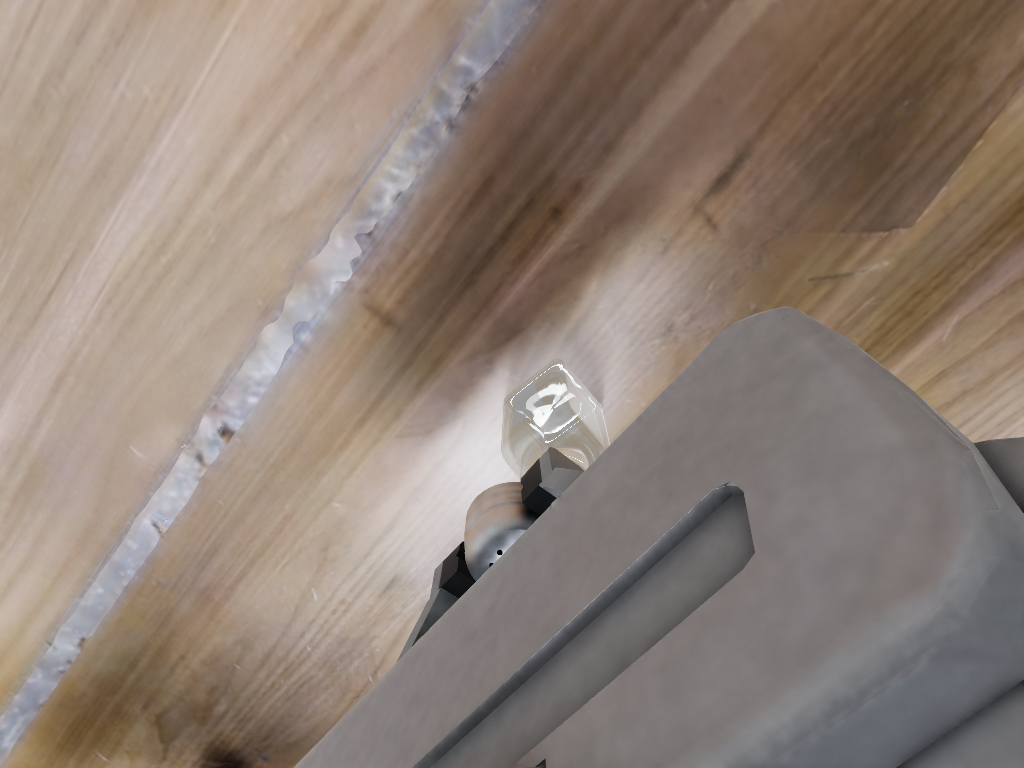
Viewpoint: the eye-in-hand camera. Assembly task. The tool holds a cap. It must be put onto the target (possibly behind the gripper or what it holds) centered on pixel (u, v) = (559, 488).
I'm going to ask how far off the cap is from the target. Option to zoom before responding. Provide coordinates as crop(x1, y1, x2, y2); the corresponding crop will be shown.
crop(380, 360, 630, 610)
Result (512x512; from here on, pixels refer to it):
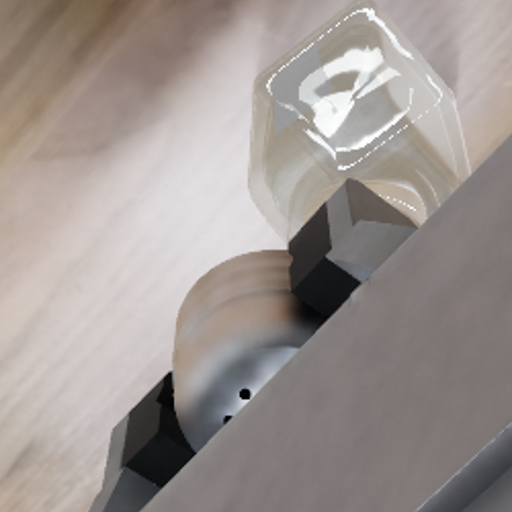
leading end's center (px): [273, 334]
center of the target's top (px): [367, 263]
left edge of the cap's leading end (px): [175, 337]
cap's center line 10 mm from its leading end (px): [274, 372]
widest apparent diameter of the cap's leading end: 196 px
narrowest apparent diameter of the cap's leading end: 164 px
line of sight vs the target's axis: 29°
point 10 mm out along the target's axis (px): [369, 291]
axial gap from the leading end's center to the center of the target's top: 23.1 mm
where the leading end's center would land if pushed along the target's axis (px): [278, 266]
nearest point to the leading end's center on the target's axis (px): [372, 332]
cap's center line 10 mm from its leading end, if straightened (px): [271, 369]
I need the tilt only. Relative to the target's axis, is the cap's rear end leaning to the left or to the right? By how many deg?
right, 3°
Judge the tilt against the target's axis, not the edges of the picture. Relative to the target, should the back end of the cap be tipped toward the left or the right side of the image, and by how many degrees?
Toward the left side, 3 degrees
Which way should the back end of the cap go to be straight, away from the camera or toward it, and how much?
Toward the camera, 3 degrees.
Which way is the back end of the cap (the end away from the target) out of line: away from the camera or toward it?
Away from the camera
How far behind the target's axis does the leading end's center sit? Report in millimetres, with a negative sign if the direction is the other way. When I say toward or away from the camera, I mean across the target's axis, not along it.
0.6
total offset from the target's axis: 16.5 mm
